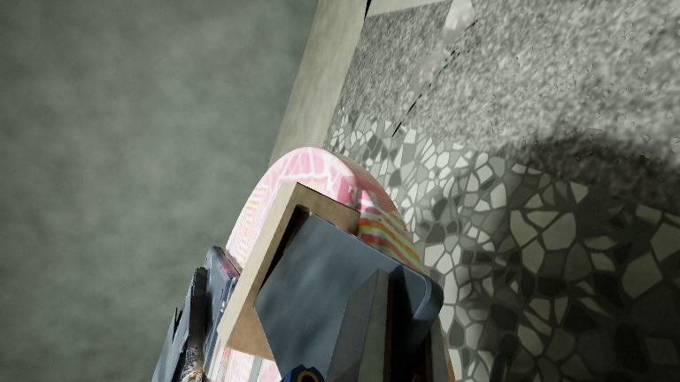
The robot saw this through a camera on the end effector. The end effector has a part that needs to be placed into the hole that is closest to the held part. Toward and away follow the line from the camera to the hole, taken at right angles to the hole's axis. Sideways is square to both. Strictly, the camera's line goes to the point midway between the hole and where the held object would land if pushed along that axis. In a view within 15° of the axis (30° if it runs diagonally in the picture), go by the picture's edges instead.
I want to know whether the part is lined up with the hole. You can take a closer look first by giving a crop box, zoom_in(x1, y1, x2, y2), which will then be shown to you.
zoom_in(200, 160, 400, 360)
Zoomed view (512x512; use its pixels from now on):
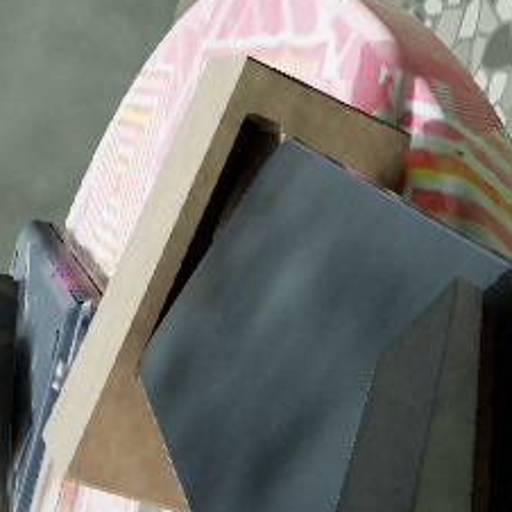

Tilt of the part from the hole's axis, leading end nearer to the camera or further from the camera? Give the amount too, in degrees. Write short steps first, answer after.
Leading end at [220, 254]
50 mm back along its center line: [266, 310]
If it were straight, that would be at [284, 289]
The difference has a component of 5.1 px nearer to the camera
At about 4.04 px/mm, that's 5.1 / 4.04 = 1.3 mm
Its rear end leans asin(1.3 / 50) = 1° that way, so its leading end points further from the camera
So: Further, 1°

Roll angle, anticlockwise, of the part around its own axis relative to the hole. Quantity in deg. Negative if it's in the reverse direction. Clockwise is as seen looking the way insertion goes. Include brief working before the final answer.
Across its leading end, its midline runs from [152, 360] to [287, 150]
Matched to the hole, that would run from [167, 367] to [273, 142]
So it's rolled about 8° clockwise
So: -8

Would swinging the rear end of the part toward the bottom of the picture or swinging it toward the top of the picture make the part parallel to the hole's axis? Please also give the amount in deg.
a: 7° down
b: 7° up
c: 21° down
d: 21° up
b

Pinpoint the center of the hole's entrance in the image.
[212, 249]

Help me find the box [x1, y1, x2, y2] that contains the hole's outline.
[131, 109, 288, 394]

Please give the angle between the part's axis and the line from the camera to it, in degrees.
19°

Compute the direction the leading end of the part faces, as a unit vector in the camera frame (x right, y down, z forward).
[-0.33, -0.10, 0.94]

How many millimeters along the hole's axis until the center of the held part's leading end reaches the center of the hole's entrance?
8.3 mm

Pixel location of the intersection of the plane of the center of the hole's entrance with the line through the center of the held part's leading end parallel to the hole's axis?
[212, 249]

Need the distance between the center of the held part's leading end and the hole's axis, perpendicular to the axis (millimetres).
0.0 mm
